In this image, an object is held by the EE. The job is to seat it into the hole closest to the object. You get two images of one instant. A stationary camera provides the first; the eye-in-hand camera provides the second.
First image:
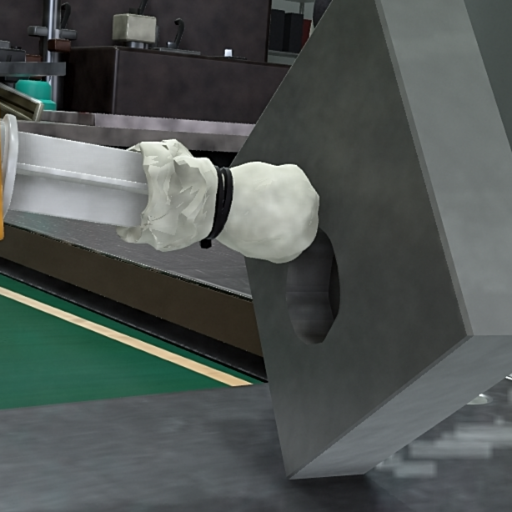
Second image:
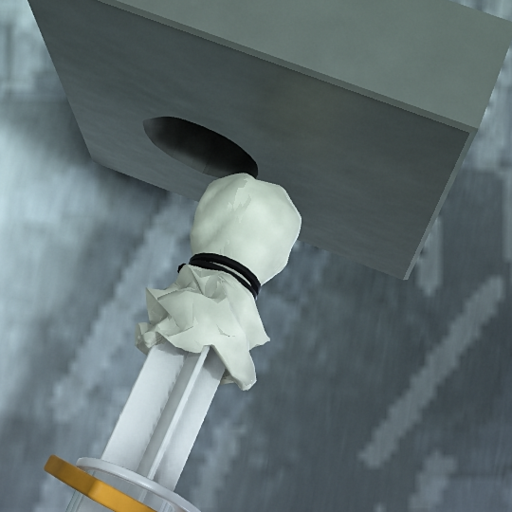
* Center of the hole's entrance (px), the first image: (311, 286)
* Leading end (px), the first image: (312, 219)
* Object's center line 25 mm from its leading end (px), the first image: (190, 200)
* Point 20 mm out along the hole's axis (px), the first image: (221, 286)
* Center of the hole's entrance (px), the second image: (201, 150)
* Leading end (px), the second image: (264, 189)
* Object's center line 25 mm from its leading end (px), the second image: (213, 305)
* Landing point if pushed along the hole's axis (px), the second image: (275, 164)
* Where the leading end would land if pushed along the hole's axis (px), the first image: (336, 220)

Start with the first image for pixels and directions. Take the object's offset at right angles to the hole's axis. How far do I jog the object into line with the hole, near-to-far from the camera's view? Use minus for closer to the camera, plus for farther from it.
+10.3 mm

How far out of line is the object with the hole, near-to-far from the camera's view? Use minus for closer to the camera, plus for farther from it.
-10.3 mm

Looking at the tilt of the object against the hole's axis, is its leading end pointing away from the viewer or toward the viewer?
Toward

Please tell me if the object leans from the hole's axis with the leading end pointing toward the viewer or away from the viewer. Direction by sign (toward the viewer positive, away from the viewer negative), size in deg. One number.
3

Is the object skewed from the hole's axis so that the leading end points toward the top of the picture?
No

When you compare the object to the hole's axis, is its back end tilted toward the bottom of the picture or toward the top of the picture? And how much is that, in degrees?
7° up

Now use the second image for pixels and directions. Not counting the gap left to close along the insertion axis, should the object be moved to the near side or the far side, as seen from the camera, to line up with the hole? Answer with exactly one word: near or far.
far

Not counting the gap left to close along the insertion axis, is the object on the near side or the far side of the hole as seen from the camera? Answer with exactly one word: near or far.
near
